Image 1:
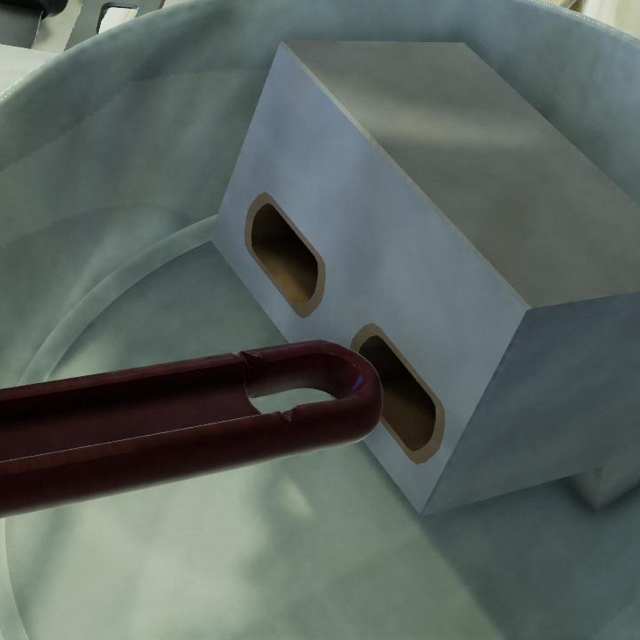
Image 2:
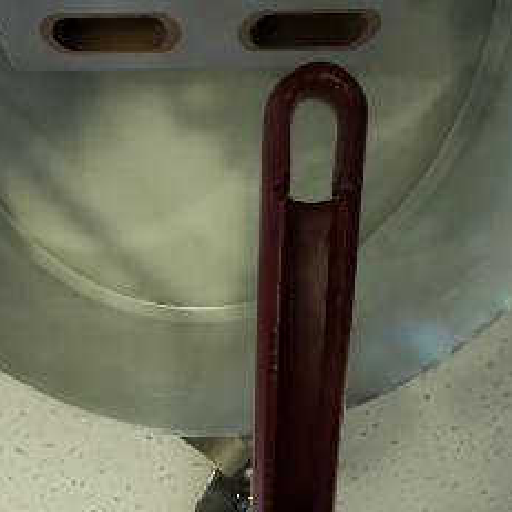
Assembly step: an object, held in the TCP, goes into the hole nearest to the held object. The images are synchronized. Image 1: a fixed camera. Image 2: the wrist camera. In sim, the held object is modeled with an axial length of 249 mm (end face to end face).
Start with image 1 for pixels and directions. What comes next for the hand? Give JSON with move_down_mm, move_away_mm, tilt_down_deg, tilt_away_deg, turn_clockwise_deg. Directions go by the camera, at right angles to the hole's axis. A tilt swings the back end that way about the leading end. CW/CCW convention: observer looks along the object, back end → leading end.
{"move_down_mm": 2.1, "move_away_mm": 4.4, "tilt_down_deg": 0, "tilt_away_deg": -1, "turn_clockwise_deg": 0}
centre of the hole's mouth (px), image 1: (394, 392)
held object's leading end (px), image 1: (372, 383)
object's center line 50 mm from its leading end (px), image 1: (102, 432)
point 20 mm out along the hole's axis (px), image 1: (301, 410)
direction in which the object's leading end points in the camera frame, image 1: [0.77, -0.07, 0.63]
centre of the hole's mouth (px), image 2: (307, 31)
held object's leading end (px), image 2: (317, 64)
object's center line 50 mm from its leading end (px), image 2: (302, 336)
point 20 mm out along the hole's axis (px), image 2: (304, 144)
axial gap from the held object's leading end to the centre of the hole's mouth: 7.8 mm
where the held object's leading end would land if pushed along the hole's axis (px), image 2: (319, 16)
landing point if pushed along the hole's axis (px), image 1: (408, 377)
